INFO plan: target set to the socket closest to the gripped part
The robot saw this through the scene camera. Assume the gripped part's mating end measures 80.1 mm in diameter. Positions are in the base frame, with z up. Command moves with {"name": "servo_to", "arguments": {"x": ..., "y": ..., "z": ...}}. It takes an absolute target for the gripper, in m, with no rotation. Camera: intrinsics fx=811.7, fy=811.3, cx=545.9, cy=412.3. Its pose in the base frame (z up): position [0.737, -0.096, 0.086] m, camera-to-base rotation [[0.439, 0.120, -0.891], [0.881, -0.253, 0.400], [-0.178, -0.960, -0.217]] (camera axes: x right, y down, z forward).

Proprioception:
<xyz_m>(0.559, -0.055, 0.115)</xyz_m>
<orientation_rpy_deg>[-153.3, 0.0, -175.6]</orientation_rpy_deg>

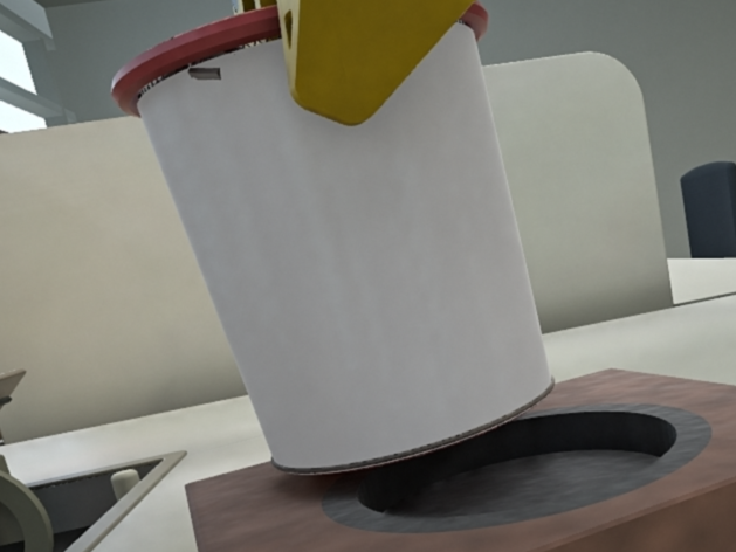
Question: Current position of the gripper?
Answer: (0.559, -0.055, 0.115)
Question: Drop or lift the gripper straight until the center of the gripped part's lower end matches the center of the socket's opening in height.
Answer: {"name": "servo_to", "arguments": {"x": 0.559, "y": -0.055, "z": 0.107}}
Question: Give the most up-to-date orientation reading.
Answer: [-153.3, 0.0, -175.6]
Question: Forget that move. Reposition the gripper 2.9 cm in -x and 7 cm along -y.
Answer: {"name": "servo_to", "arguments": {"x": 0.530, "y": -0.125, "z": 0.115}}
